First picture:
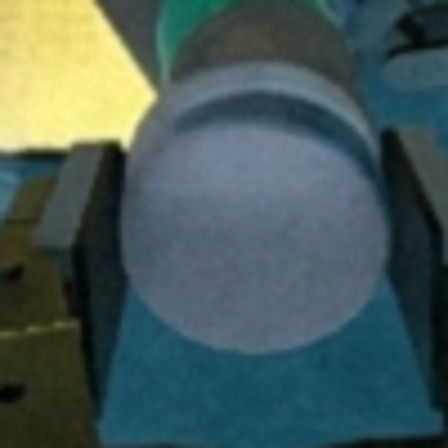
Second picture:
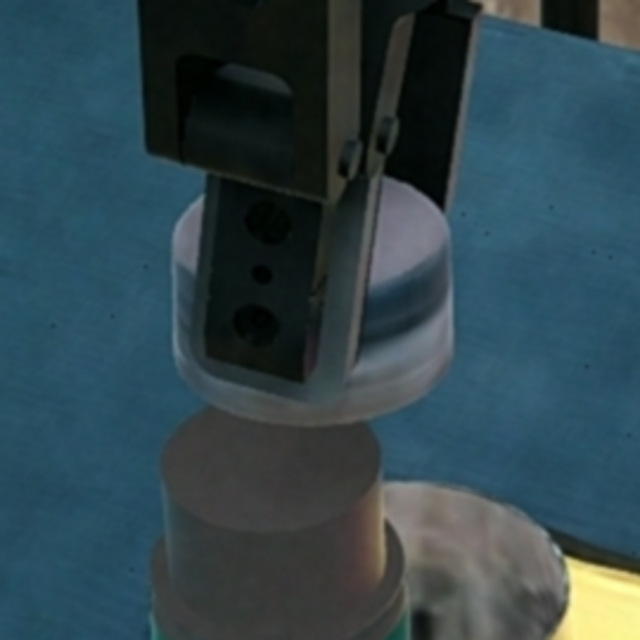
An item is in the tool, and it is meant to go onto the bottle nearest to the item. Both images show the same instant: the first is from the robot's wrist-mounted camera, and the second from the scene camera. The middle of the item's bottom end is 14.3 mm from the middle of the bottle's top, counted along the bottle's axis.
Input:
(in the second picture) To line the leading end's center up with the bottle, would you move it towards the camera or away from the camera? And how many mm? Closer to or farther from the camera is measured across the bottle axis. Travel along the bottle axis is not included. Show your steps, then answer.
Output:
The second picture: leading end at [314, 353], bottle at [270, 459]
The first picture: leading end at [252, 170], bottle at [285, 149]
Let g be the gap along the axis, d the offset away from the second picture's camera, and s the offset to the right in the second picture
s ≈ 7.0 mm
In the second picture it looks 14.5 mm out along the axis: 0.78 g + 0.62 d = 14.5
In the first picture it looks -6.1 mm across the axis (right is positive): -1.0 d - 0.1 s = -6.1
Solving: g = 14.3 mm, d = 5.4 mm
Final answer: Towards, 5.4 mm
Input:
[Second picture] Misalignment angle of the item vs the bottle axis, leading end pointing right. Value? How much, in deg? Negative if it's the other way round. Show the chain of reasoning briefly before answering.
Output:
Leading end at [314, 353]
10 mm back along its center line: [312, 292]
If it were straight, that would be at [311, 296]
The difference has a component of 1.8 px right
At about 7.16 px/mm, that's 1.8 / 7.16 = 0.3 mm
Its tail end leans asin(0.3 / 10) = 2° that way, so its leading end points left
Final answer: -2
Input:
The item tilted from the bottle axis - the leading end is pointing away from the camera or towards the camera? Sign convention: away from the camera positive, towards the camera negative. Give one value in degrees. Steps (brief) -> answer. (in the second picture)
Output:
If it were straight, the item would be seen about 53° from end-on
It's seen about 59° from end-on
Its tail end leans 59 - 53 = 6° away from the camera, so its leading end points towards the camera
Final answer: -6
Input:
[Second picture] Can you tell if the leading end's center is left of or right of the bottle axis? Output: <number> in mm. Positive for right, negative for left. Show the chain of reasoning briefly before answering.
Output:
Leading end at [314, 353], bottle at [270, 459]
Gap along the axis ≈ 14.3 mm
Pushed straight on, it lands at [318, 433]
Its miss has a component of 49.2 px right
Scale that way ≈ 7.0 px/mm
Offset = 49.2 / 7.0 = 7.0 mm
Final answer: 7.0
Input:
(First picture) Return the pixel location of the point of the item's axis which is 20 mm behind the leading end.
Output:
[255, 243]
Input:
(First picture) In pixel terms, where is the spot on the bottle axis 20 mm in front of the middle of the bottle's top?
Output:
[306, 210]
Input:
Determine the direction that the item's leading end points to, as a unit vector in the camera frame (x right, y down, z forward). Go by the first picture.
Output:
[0.02, -0.33, 0.94]
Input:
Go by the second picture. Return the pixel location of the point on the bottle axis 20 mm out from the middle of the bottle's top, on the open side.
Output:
[263, 347]
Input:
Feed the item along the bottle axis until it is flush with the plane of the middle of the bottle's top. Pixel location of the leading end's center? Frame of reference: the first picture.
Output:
[241, 128]
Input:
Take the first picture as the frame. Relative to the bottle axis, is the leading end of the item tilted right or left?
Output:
Right
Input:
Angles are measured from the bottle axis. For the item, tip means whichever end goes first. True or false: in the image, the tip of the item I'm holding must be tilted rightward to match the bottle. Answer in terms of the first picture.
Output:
False
